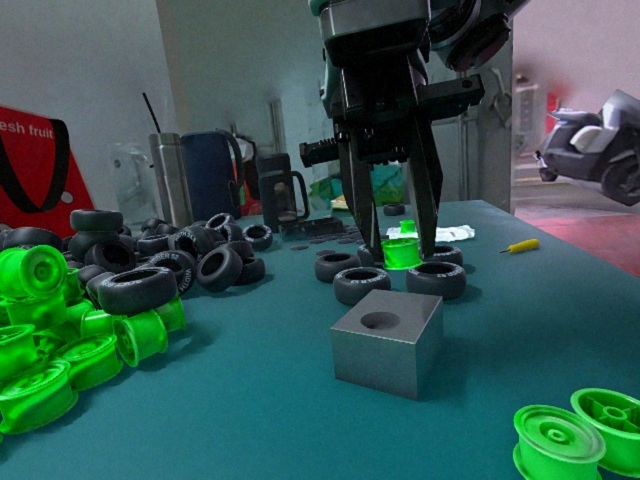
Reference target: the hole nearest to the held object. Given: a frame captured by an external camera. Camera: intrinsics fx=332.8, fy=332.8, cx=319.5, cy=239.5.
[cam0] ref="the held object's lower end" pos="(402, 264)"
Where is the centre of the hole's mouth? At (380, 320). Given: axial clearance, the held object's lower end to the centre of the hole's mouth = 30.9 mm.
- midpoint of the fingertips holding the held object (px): (402, 262)
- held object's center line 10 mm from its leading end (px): (400, 245)
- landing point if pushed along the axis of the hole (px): (405, 319)
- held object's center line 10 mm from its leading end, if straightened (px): (401, 245)
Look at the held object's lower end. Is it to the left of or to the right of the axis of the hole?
right
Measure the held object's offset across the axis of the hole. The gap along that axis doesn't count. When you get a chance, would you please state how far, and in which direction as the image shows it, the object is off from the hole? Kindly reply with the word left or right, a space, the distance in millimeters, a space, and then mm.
right 13.3 mm
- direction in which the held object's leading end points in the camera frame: [0.17, 0.97, 0.15]
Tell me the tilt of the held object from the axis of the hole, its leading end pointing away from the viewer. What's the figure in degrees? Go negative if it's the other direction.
-2
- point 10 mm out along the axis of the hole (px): (379, 303)
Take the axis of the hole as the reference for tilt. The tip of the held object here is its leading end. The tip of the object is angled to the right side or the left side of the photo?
It is angled to the right side.
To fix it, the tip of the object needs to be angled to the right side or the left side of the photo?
It needs to be angled to the left side.
